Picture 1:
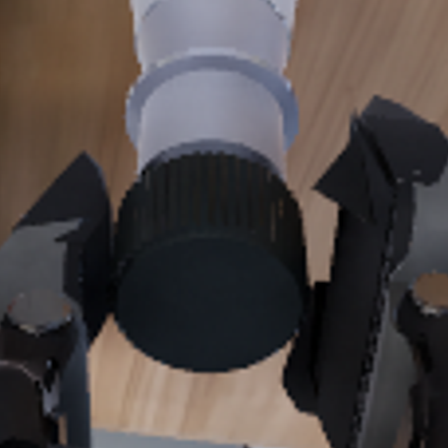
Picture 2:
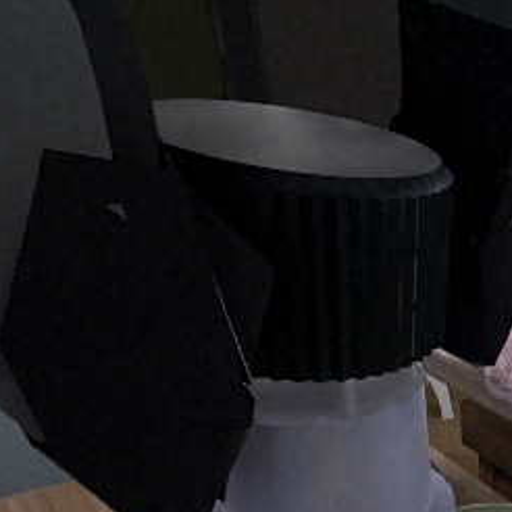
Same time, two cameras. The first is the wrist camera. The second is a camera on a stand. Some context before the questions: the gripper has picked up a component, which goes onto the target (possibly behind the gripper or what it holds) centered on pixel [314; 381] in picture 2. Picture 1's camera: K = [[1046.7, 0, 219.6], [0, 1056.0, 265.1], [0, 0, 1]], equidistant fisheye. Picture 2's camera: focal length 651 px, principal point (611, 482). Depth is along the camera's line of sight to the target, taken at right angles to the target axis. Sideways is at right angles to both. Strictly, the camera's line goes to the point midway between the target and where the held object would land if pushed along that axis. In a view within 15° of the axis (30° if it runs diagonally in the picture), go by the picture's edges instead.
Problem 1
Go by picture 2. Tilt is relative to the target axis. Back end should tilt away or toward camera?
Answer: away

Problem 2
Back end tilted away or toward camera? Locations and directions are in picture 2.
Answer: toward

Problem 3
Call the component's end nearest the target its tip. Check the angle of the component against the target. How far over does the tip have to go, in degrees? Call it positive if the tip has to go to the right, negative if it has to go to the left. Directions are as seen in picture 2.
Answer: +5°

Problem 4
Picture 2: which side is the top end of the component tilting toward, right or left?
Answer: right

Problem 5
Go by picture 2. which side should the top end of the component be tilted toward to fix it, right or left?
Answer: left
